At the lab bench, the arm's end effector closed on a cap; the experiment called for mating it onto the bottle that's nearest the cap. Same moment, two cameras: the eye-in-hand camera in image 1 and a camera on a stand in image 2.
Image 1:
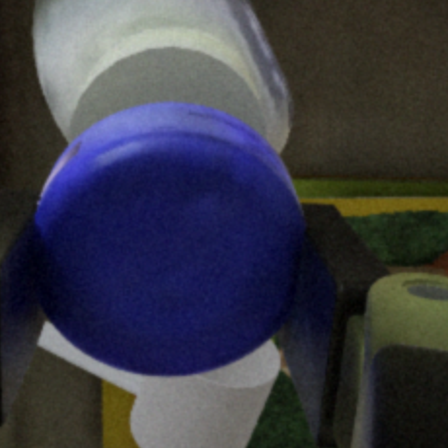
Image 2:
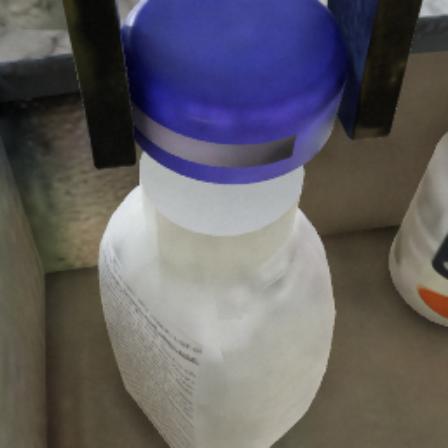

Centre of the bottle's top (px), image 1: (167, 146)
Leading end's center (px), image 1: (167, 221)
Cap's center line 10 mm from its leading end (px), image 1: (167, 251)
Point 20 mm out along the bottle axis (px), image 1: (167, 189)
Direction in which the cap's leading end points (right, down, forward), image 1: [0.05, -0.50, 0.87]
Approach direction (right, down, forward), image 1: [0.05, -0.49, 0.87]
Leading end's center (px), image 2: (230, 103)
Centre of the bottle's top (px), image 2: (221, 167)
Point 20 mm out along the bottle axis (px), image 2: (225, 104)
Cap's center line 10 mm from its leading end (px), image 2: (233, 64)
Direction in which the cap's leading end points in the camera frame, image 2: [-0.04, 0.61, 0.79]
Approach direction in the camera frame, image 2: [-0.03, 0.62, 0.78]
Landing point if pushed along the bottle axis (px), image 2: (225, 180)
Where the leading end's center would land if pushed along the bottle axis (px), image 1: (166, 165)
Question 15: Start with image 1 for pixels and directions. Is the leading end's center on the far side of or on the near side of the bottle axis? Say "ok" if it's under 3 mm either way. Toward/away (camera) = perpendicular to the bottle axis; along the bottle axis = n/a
Far side
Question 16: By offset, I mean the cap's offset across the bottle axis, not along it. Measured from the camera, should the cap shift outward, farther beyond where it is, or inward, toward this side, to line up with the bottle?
Inward
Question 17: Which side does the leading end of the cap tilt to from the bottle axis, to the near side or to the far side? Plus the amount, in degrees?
1° to the near side
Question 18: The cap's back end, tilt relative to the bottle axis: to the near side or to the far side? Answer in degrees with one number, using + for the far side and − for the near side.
1
